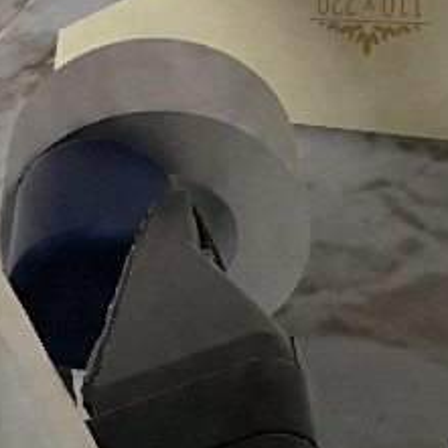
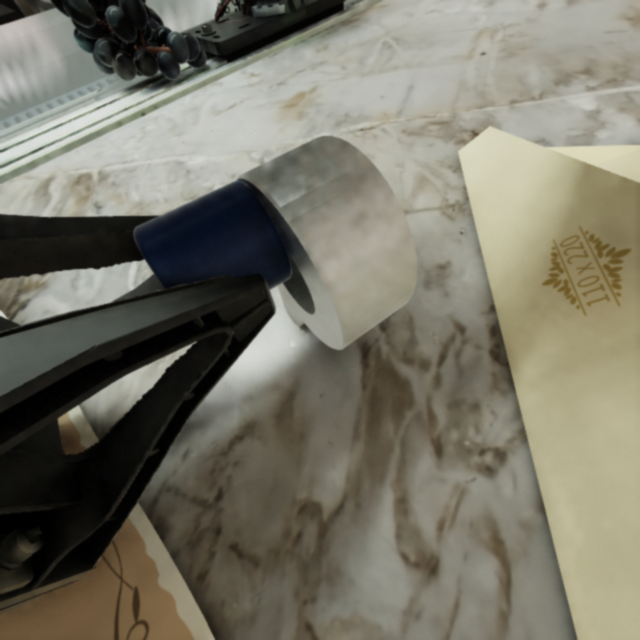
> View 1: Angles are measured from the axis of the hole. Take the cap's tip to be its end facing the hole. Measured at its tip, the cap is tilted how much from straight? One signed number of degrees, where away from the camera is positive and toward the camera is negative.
+2°
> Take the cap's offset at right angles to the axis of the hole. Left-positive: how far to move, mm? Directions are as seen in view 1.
-9.6 mm
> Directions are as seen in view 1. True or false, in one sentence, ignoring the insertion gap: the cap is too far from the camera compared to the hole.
False, it is not too far from the camera.
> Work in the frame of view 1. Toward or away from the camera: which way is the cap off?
Toward the camera
